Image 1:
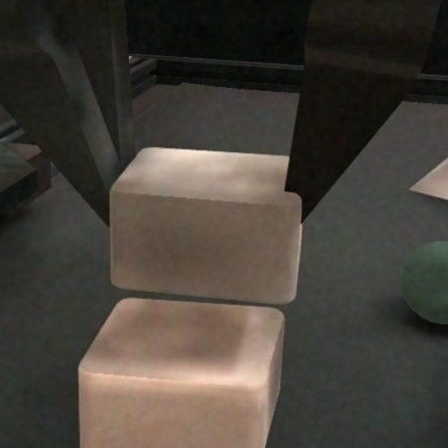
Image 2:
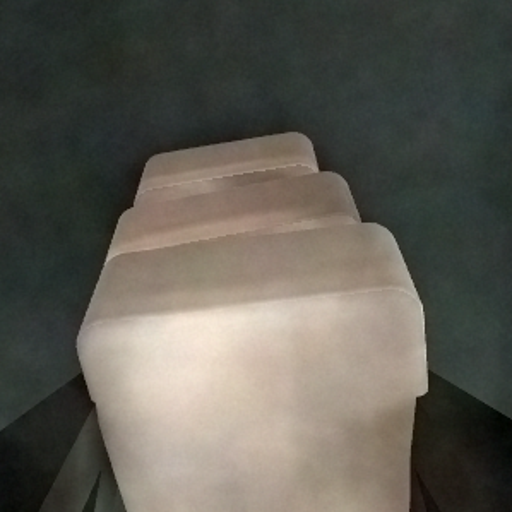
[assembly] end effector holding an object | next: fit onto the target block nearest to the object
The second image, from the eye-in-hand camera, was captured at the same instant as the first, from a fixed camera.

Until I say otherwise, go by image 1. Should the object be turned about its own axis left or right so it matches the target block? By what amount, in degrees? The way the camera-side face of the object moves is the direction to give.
Right, 0.6°

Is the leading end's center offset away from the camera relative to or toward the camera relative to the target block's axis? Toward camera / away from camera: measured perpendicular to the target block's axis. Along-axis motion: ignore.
Away

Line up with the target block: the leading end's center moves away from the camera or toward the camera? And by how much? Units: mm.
Toward, 5 mm

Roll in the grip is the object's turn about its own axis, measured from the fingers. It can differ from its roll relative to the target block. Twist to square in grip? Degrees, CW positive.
+6.9°

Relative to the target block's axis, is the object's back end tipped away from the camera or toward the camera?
Away
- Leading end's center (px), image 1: (209, 265)
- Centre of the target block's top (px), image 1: (188, 334)
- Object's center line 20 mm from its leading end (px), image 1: (212, 179)
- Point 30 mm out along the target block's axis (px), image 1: (192, 208)
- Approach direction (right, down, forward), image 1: [-0.03, 0.94, 0.34]
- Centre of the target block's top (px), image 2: (244, 346)
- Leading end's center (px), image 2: (265, 366)
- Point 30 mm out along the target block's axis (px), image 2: (247, 461)
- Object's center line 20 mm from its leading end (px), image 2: (268, 448)
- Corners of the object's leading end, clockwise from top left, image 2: (97, 254), (393, 213), (412, 461), (156, 493)
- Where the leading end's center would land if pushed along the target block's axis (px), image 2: (261, 315)
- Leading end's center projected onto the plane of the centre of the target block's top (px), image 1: (206, 326)

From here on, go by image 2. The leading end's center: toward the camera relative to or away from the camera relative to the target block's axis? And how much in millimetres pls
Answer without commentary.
Toward, 5 mm

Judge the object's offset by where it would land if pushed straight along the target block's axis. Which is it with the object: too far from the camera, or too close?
Too close to the camera, 5 mm.
